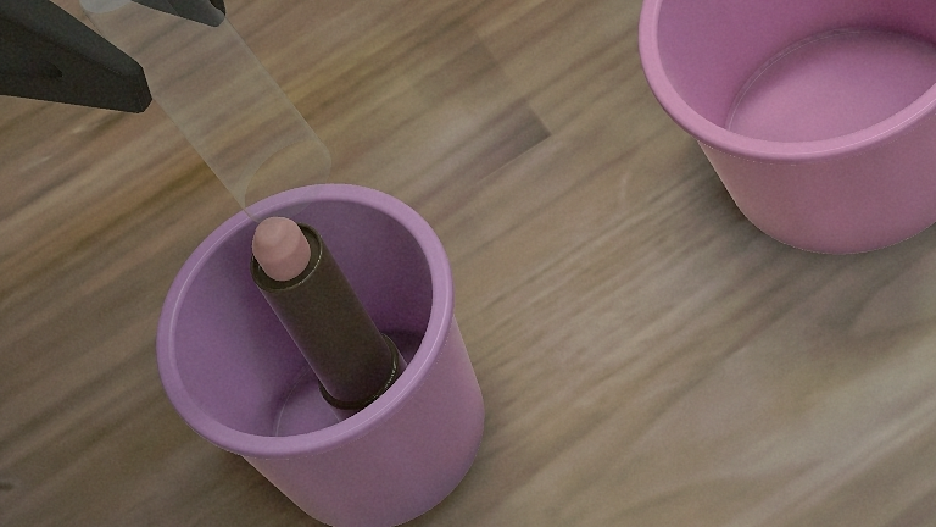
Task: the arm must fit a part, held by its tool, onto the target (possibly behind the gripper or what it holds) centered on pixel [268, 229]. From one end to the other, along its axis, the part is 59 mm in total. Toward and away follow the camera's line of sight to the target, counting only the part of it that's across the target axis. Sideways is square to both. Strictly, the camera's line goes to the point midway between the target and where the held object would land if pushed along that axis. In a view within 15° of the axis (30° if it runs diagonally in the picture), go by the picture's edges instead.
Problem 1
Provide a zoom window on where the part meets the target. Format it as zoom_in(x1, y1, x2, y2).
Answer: zoom_in(190, 50, 390, 250)
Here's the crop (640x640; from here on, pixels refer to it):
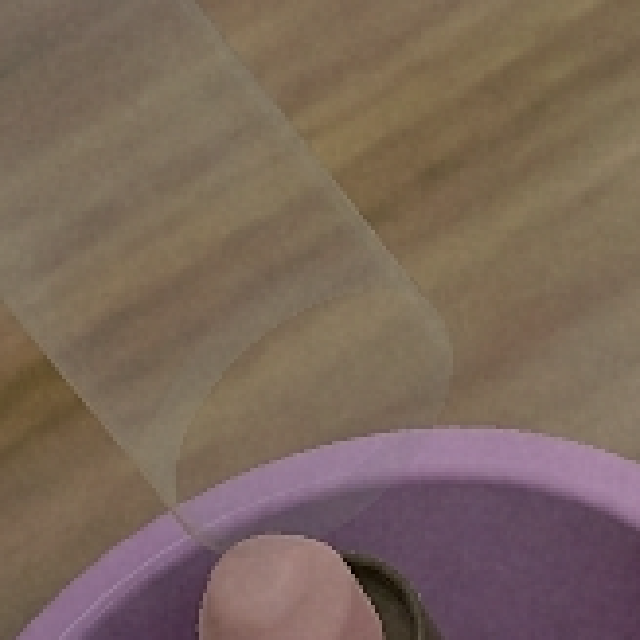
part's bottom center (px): (312, 421)
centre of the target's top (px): (252, 573)
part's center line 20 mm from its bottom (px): (141, 211)
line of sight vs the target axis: 39.3°
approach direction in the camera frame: [0.29, 0.52, 0.80]
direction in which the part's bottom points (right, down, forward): [0.45, 0.59, 0.67]
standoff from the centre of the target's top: 7 mm
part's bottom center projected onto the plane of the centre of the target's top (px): (350, 480)
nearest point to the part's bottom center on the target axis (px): (213, 515)

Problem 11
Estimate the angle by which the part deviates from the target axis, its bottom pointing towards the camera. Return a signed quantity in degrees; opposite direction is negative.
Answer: 11.8

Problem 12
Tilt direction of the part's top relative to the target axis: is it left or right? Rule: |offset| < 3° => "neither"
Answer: left

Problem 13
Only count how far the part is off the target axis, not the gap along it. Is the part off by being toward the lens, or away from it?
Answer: Away from the lens, 2 mm.

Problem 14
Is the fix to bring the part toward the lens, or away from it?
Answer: Toward the lens, 2 mm.
